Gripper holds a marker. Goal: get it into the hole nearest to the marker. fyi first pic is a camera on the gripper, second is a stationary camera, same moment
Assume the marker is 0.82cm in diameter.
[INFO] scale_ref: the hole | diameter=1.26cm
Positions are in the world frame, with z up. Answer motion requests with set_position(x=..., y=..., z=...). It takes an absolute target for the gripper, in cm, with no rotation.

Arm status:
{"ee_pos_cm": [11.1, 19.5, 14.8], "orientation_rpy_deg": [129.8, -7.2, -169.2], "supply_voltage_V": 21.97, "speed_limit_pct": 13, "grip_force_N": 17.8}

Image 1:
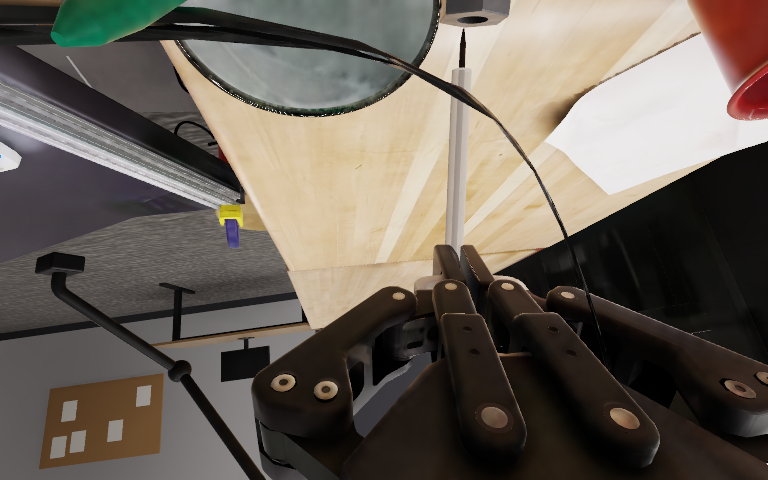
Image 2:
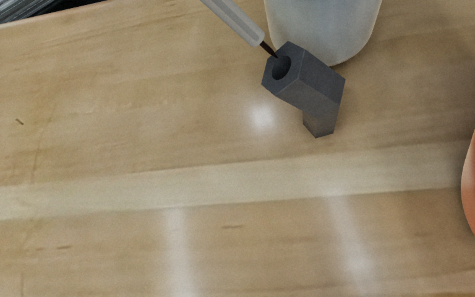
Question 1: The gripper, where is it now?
[11.1, 19.5, 14.8]
